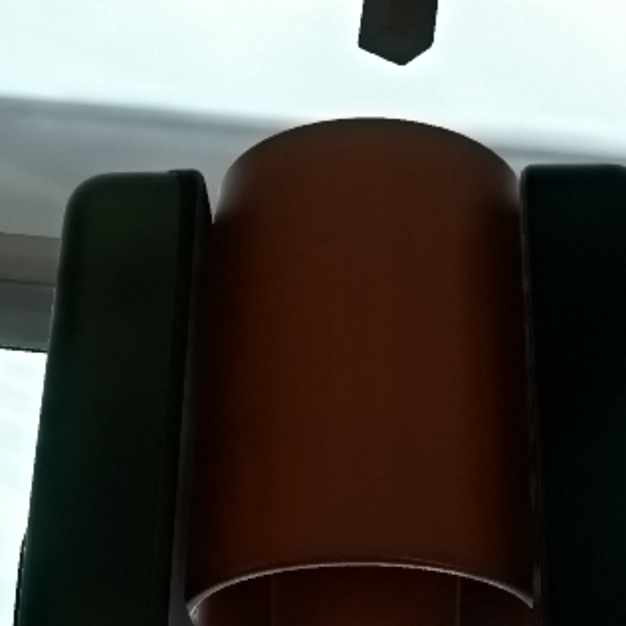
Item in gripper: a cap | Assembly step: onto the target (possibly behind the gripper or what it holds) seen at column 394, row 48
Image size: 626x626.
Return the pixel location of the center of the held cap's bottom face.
[371, 201]

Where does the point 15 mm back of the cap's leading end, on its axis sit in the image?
[367, 434]

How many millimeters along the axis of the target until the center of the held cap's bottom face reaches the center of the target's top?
10 mm

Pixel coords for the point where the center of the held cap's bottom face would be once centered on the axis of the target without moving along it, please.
[376, 190]

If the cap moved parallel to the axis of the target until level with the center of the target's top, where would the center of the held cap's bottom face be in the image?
[389, 60]

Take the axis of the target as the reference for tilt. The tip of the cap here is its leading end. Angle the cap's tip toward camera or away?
toward

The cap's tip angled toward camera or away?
away

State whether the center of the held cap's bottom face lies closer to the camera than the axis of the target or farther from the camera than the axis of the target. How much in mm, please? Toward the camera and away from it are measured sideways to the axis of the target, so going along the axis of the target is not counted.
2 mm farther

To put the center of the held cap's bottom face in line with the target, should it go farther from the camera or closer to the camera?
closer

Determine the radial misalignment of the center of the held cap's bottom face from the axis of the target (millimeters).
2
